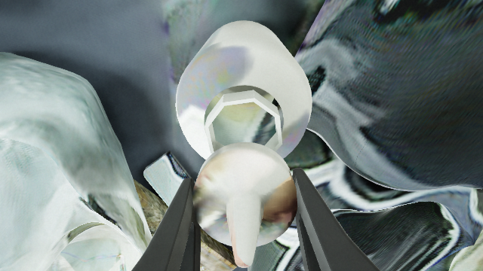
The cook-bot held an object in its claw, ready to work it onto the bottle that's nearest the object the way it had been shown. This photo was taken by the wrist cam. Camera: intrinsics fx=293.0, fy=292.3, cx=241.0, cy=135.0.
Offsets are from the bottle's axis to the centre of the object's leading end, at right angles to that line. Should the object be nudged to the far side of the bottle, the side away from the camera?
No
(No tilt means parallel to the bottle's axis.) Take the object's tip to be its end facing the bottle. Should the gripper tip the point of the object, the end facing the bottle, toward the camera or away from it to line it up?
Toward the camera
